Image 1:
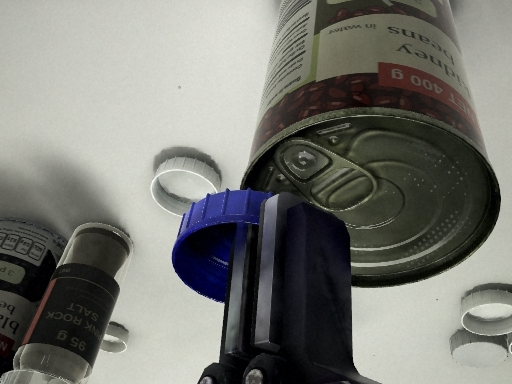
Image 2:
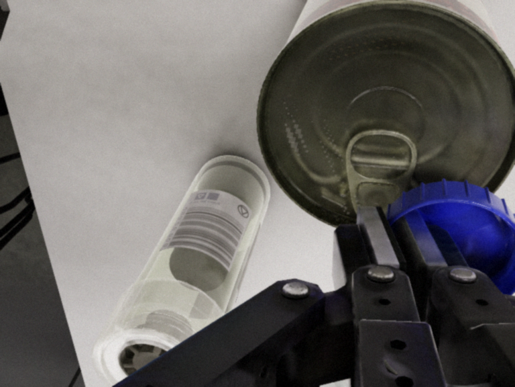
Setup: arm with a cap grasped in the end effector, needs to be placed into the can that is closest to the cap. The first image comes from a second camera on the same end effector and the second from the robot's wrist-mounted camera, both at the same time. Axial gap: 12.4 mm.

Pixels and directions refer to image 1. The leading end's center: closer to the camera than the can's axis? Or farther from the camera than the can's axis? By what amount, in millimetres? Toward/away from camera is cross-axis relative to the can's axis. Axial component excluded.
Closer, 1.7 mm

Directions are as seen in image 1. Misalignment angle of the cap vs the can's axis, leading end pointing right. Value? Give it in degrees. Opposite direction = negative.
-2

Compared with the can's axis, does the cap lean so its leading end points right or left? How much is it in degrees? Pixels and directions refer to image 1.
Left, 2°

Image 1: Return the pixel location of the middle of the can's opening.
(363, 215)

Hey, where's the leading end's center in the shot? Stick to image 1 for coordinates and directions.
(249, 234)

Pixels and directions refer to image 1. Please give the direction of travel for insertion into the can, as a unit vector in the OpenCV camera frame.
[0.13, -0.71, 0.69]

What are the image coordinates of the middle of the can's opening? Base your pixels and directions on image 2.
(383, 133)

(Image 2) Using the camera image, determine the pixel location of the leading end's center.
(446, 237)

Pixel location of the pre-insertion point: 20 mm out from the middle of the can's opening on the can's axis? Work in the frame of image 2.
(381, 168)

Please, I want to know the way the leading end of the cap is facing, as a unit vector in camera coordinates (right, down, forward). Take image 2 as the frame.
[0.22, -0.51, 0.83]

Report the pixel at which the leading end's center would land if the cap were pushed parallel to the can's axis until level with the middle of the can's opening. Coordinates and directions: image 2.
(443, 212)

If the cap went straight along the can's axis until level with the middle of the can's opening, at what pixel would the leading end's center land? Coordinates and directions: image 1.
(254, 202)

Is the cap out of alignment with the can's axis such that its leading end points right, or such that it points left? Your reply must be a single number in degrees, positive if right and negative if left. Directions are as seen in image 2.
0

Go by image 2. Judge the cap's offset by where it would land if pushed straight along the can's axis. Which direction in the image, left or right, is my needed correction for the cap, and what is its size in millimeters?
Left, 16.4 mm
